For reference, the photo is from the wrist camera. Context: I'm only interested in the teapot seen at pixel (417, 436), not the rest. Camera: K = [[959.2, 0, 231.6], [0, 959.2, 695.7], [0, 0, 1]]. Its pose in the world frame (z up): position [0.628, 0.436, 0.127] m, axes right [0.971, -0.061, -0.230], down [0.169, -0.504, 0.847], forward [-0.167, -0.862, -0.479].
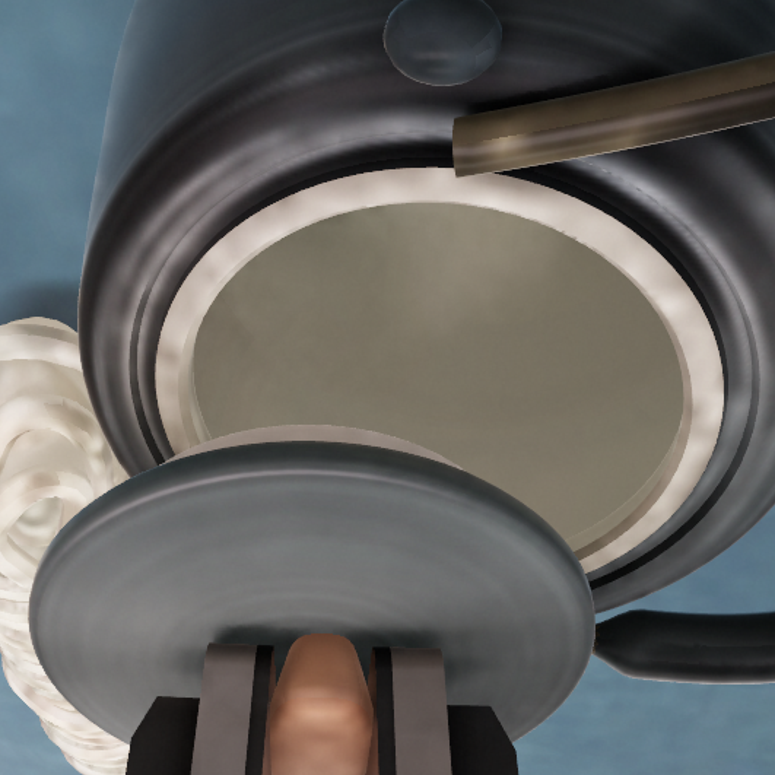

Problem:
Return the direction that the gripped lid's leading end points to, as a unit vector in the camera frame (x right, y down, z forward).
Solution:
[0.07, -0.85, 0.52]

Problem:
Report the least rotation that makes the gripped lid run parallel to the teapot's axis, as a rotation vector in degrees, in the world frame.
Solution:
[2, -9, 0]

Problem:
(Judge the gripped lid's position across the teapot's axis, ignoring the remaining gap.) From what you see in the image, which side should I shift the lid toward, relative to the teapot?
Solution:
The right

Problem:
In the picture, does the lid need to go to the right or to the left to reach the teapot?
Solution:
It needs to go to the right.

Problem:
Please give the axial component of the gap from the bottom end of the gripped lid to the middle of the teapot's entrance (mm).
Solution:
10.6

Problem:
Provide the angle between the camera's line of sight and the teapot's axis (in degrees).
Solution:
44

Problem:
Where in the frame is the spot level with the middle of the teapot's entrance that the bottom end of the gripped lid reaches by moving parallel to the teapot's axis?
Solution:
[323, 510]

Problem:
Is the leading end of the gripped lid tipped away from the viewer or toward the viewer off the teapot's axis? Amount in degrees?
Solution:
2° away

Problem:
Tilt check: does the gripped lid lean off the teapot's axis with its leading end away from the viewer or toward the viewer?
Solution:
Away

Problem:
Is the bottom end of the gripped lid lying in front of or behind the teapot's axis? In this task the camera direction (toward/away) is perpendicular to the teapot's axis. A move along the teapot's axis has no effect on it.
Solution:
Behind

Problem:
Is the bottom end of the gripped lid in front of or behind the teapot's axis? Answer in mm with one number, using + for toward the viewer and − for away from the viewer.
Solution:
-15.0

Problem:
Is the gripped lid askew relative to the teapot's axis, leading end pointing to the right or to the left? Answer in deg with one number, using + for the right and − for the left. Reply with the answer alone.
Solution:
-9

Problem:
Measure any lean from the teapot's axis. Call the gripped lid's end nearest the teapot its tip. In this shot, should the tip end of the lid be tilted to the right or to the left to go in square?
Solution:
It should be tilted to the right.

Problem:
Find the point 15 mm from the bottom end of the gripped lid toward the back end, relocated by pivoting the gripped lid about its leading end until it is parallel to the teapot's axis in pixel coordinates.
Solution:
[281, 684]

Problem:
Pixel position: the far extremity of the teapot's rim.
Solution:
[378, 581]

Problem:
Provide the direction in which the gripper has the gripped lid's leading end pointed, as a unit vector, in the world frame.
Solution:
[-0.16, -0.03, -0.99]

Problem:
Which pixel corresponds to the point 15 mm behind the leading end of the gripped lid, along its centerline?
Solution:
[303, 684]

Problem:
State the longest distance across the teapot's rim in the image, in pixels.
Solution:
505

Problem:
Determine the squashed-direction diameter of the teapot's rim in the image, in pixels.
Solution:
377

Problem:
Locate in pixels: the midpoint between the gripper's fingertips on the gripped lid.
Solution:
[320, 747]

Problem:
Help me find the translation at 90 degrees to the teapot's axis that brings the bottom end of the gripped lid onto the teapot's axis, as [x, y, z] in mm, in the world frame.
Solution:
[10.1, 14.1, 0.0]

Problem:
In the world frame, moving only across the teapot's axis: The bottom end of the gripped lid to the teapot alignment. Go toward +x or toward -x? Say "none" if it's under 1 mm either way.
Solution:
+x

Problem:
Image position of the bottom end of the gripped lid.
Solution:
[307, 577]
